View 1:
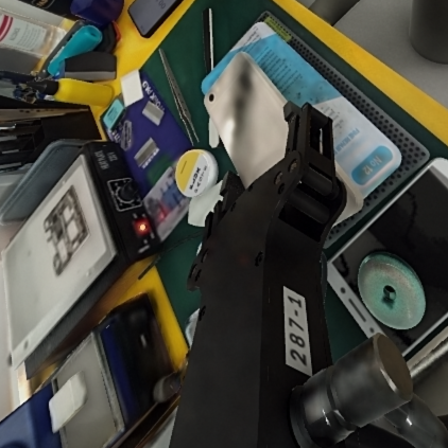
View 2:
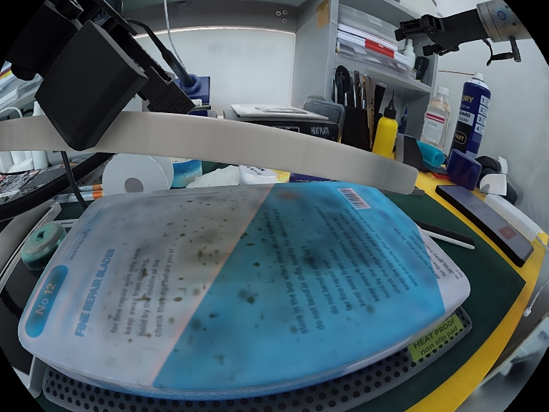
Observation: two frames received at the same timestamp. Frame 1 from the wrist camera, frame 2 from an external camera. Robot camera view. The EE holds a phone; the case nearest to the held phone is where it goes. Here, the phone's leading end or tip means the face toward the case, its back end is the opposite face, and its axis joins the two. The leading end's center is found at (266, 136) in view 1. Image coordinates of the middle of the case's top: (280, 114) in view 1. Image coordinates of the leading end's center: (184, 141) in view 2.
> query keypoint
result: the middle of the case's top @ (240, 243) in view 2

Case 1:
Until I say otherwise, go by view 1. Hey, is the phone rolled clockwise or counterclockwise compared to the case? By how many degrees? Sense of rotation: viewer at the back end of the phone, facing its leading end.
0°
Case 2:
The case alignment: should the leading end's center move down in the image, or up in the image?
Up
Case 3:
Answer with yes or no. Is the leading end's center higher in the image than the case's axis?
No
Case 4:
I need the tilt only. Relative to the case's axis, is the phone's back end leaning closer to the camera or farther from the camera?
Farther
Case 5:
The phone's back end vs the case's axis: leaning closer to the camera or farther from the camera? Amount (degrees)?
14° farther
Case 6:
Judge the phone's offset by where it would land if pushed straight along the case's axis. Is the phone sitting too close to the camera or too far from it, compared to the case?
Too close
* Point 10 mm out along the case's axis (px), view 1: (275, 113)
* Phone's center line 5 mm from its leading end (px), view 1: (261, 136)
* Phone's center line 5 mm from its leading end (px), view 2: (186, 127)
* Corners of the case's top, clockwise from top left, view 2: (97, 194), (367, 180), (478, 288), (9, 340)
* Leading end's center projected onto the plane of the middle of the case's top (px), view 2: (196, 228)
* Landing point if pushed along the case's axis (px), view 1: (283, 137)
